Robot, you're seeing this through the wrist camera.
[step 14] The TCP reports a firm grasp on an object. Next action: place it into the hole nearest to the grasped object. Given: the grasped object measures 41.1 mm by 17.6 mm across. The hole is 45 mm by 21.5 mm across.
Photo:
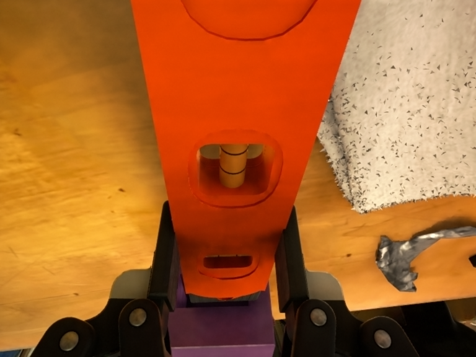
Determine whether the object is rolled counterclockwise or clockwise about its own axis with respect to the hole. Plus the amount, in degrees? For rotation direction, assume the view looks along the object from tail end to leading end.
Counterclockwise, 2°

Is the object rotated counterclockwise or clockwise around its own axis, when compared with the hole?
Counterclockwise

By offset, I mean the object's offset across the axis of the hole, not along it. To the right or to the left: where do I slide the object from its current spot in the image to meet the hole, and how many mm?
To the left, 5.7 mm

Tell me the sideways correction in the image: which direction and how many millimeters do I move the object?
Left, 5.7 mm

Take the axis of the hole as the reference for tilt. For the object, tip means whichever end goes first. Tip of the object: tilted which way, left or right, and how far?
3° to the left

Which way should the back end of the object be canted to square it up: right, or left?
It should be canted left.

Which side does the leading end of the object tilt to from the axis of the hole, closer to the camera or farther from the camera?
Farther

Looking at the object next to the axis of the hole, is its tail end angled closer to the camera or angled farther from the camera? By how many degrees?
Closer, 3°

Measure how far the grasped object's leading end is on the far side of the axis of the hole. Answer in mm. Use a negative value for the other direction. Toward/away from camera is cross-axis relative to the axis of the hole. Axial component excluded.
-5.2

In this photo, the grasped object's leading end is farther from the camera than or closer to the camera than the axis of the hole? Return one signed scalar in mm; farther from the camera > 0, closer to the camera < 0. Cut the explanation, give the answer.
-5.2
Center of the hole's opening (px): (213, 289)
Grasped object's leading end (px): (223, 295)
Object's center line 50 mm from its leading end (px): (226, 257)
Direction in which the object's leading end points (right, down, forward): [-0.06, 0.65, 0.76]
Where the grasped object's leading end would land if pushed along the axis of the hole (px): (224, 296)
